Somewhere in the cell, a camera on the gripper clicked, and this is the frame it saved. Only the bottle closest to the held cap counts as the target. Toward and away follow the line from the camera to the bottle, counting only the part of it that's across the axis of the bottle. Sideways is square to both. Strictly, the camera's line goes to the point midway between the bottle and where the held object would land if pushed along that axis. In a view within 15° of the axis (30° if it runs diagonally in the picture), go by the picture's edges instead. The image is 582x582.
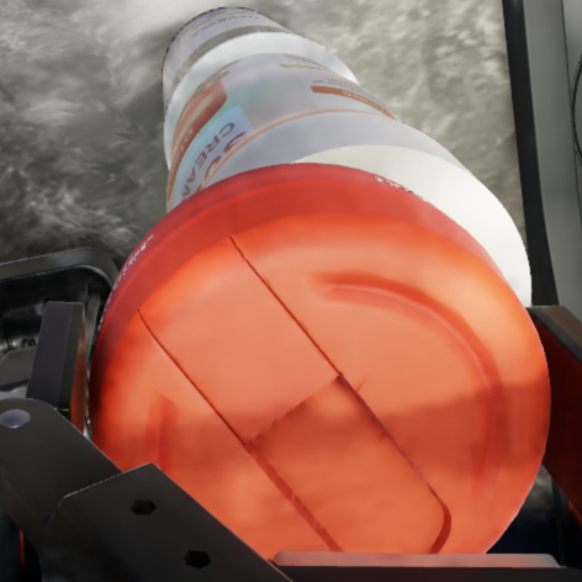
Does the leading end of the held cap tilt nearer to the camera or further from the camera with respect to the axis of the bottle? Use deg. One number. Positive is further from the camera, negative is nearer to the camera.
-1

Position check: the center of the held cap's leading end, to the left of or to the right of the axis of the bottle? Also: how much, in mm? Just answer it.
14 mm left

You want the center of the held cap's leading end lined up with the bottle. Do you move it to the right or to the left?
right

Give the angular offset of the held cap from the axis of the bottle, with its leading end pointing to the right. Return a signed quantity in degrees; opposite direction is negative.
-1

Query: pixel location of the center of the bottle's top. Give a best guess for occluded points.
(356, 318)

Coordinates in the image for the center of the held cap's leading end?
(291, 360)

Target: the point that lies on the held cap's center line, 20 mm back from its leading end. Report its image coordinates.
(312, 412)

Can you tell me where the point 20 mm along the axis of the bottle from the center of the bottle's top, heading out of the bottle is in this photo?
(380, 362)

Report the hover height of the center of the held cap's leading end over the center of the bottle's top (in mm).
8

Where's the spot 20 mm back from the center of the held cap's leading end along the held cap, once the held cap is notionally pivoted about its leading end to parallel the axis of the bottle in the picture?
(309, 410)

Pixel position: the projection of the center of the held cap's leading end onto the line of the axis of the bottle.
(365, 334)

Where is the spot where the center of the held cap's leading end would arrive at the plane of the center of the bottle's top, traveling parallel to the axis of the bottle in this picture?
(285, 342)
